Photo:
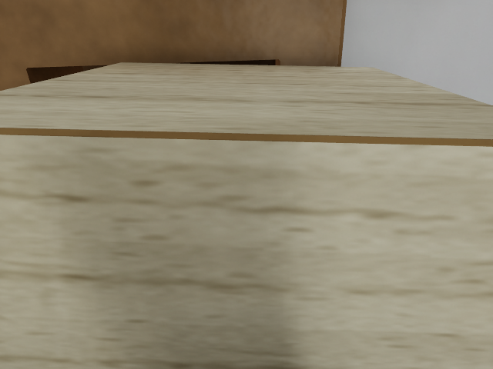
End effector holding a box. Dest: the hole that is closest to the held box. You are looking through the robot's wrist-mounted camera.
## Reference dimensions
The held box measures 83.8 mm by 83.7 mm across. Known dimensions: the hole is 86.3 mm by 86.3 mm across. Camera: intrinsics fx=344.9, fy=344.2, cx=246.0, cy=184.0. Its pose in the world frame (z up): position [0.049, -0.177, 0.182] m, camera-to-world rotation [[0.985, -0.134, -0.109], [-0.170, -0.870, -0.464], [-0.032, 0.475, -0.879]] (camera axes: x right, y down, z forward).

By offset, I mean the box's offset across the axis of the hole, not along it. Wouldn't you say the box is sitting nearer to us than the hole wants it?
Yes
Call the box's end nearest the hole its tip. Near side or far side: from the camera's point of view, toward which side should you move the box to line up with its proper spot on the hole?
Far side
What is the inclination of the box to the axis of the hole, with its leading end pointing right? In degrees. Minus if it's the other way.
1
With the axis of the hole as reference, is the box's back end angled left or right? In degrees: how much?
left, 1°
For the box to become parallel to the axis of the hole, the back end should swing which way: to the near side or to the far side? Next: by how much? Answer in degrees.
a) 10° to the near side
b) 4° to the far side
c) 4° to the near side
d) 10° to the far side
b
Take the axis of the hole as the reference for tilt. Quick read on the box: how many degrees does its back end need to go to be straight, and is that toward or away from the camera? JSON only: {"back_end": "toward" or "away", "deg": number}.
{"back_end": "away", "deg": 4}
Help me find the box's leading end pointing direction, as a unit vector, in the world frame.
[-0.02, -0.07, -1.00]
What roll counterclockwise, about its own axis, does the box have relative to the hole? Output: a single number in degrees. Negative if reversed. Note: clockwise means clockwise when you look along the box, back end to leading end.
-3
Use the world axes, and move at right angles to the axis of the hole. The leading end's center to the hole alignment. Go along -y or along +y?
+y
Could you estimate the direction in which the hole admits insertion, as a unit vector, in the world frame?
[0.00, 0.00, -1.00]
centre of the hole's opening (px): [169, 178]
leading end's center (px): [244, 180]
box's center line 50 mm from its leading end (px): [237, 261]
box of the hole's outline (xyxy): [25, 59, 280, 263]
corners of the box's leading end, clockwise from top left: [120, 62], [374, 67], [341, 273], [146, 266]
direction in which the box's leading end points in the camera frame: [0.03, -0.41, 0.91]
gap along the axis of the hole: 3.7 mm
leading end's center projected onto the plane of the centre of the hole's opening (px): [245, 176]
